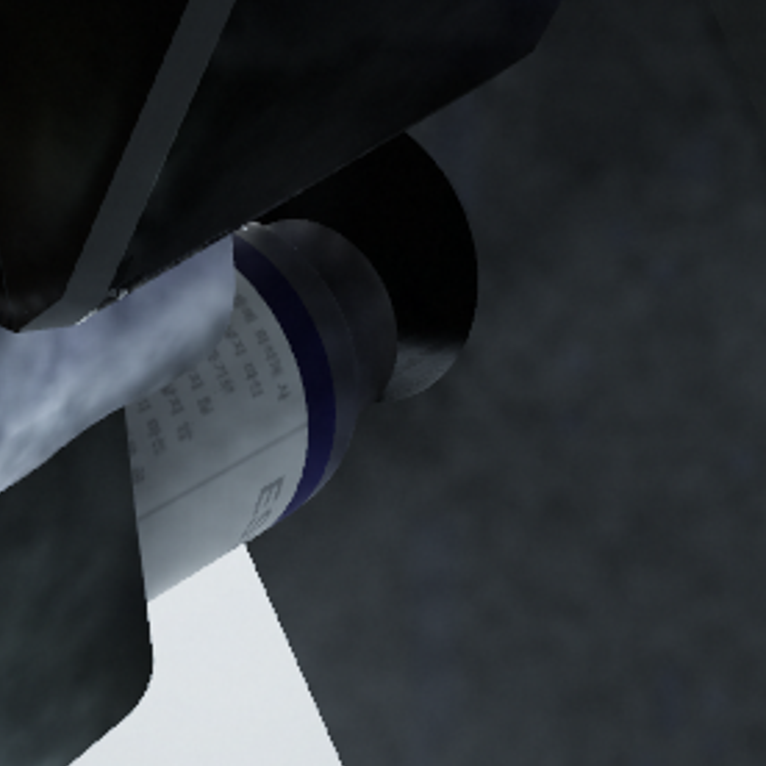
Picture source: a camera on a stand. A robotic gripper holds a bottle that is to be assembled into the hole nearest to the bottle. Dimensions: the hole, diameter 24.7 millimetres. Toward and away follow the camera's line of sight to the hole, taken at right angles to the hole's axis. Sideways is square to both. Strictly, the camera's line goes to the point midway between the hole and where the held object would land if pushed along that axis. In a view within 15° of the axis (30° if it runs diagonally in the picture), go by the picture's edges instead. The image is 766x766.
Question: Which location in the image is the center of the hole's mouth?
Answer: (344, 253)
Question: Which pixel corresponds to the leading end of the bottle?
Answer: (311, 319)
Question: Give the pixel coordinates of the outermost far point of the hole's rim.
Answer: (237, 305)
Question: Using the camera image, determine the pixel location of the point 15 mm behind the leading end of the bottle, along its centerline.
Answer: (156, 396)
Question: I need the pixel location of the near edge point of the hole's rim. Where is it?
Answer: (458, 198)
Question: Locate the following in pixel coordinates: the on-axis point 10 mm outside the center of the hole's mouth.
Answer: (252, 296)
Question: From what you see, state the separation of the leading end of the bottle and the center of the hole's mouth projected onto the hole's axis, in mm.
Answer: 5 mm
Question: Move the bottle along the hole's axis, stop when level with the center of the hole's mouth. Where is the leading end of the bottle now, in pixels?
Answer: (354, 298)
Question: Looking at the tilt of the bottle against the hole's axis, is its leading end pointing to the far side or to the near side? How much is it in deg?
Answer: near side, 1.4°
